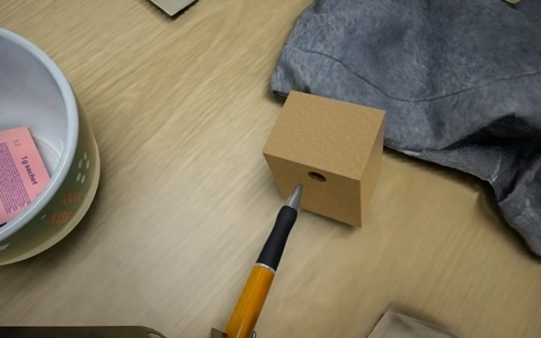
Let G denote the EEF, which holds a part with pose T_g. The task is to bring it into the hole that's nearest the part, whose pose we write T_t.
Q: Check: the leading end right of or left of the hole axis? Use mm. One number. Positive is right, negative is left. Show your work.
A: Leading end at (300, 184), hole at (317, 176)
Gap along the axis ≈ 7.3 mm
Pushed straight in, it lands at (305, 173)
Its miss has a component of 12.1 px left
Scale that way ≈ 1.79 px/mm
Offset = 12.1 / 1.79 = 6.8 mm
Answer: -6.8

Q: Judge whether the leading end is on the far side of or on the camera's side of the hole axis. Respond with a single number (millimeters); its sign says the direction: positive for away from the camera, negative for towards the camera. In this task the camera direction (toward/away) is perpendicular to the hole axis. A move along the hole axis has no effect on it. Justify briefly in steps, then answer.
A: Leading end at (300, 184), hole at (317, 176)
Gap along the axis ≈ 7.3 mm
Pushed straight in, it lands at (305, 173)
Its miss has a component of 1.1 px away from the camera
Scale that way ≈ 0.65 px/mm
Offset = 1.1 / 0.65 = 1.7 mm
Answer: 1.7

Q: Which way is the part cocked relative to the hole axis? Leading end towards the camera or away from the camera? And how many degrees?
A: Away, 11°
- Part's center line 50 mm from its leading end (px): (266, 264)
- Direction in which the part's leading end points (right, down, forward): [0.37, -0.77, 0.52]
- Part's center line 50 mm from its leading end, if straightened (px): (264, 268)
